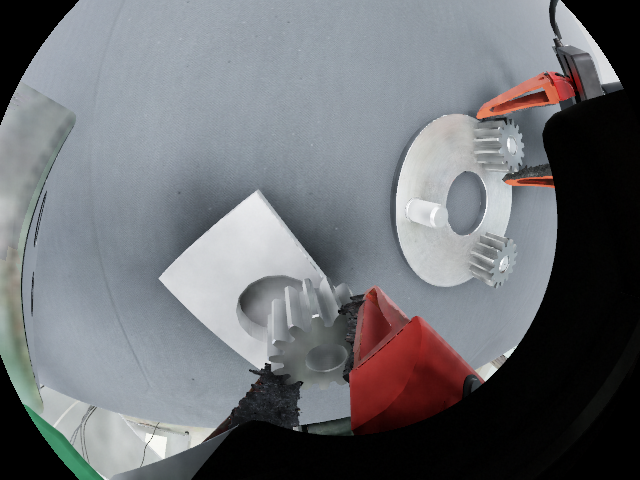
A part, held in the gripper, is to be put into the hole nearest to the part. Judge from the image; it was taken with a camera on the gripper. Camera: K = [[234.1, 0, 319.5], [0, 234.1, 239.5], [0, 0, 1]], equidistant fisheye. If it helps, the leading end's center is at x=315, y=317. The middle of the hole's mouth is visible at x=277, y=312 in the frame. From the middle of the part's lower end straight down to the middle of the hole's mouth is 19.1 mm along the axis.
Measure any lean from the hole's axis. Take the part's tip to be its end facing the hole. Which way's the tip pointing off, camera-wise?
Toward the camera.

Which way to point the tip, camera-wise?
Away from the camera.

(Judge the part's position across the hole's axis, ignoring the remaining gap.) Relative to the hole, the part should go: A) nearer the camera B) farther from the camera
B

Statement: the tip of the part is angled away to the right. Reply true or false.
true

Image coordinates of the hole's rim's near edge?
x=267, y=275

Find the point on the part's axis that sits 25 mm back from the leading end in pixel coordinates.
x=326, y=358

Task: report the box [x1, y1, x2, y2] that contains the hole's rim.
[236, 275, 318, 343]

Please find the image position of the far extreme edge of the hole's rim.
x=286, y=342

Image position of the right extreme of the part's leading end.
x=361, y=307

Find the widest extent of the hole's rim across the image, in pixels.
82 px

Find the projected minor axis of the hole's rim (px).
68 px

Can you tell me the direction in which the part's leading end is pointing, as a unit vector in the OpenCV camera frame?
[-0.17, -0.33, 0.93]

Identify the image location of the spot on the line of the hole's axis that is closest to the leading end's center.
x=280, y=335

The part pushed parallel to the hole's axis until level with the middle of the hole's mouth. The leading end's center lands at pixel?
x=307, y=297

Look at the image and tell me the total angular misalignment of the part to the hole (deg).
5°
